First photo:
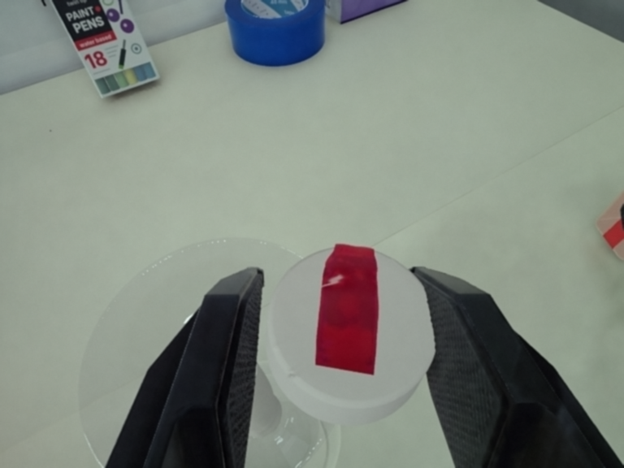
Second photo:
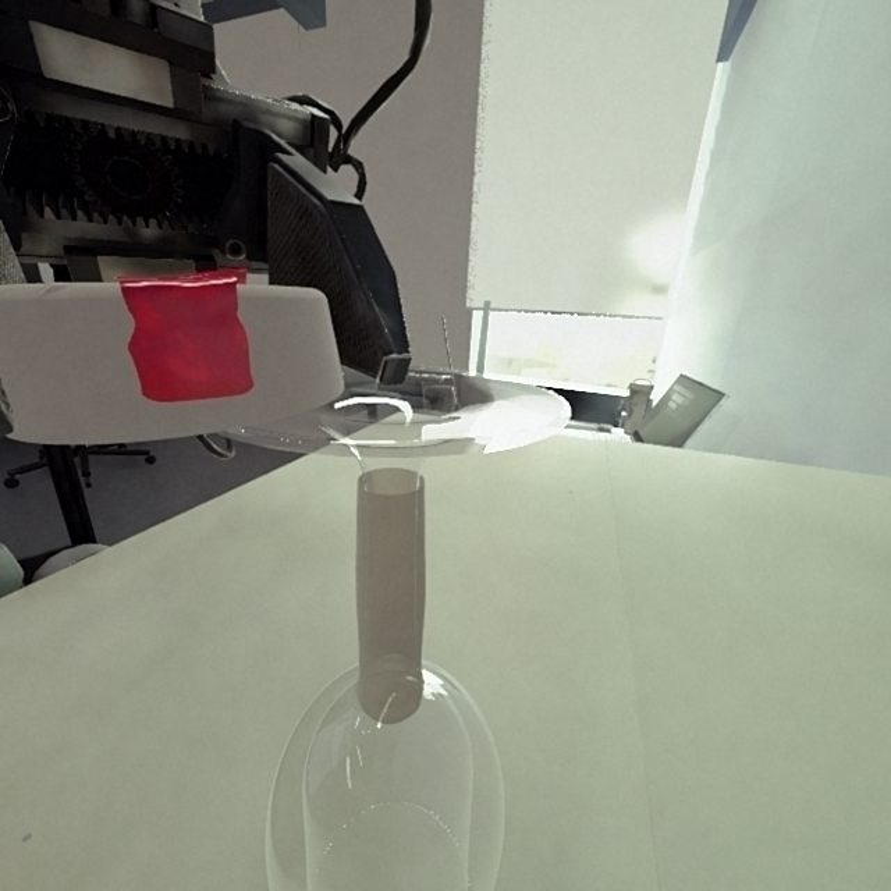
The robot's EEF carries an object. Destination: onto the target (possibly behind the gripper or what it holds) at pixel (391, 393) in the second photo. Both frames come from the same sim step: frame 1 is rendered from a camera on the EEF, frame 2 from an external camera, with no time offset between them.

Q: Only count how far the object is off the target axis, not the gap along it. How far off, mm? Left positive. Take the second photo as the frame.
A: 30 mm
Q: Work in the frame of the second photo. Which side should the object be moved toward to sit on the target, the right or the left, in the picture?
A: right
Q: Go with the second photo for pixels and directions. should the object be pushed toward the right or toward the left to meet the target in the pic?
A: toward the right
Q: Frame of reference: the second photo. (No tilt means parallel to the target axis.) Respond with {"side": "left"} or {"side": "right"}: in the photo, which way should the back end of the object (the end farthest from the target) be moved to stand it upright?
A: {"side": "right"}
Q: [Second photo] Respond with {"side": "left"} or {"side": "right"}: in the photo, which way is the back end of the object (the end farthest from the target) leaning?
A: {"side": "left"}
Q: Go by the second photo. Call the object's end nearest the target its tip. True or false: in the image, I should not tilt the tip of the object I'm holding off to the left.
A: False
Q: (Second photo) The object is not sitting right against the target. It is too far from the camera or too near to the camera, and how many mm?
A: Too near to the camera, by 13 mm.
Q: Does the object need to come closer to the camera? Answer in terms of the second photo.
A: No.
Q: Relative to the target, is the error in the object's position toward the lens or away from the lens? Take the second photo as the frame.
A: Toward the lens
